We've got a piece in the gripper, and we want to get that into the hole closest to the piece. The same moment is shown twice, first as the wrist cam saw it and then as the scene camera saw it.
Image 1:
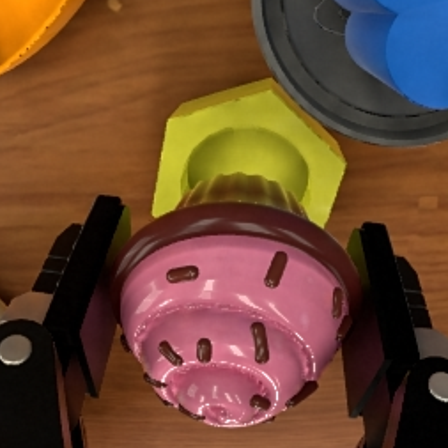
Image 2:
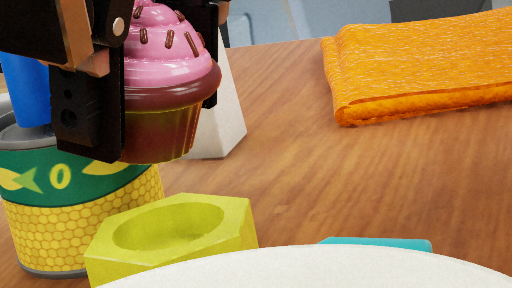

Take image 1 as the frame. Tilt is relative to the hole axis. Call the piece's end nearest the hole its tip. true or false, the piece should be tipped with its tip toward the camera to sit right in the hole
false
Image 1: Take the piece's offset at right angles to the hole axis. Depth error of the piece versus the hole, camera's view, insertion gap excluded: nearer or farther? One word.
nearer
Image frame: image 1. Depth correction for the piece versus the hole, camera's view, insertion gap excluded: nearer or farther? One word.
farther
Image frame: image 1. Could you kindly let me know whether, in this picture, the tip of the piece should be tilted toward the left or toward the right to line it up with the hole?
The tip should be tilted toward the right.
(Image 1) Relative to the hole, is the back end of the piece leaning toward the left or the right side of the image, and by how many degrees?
Toward the right side, 2 degrees
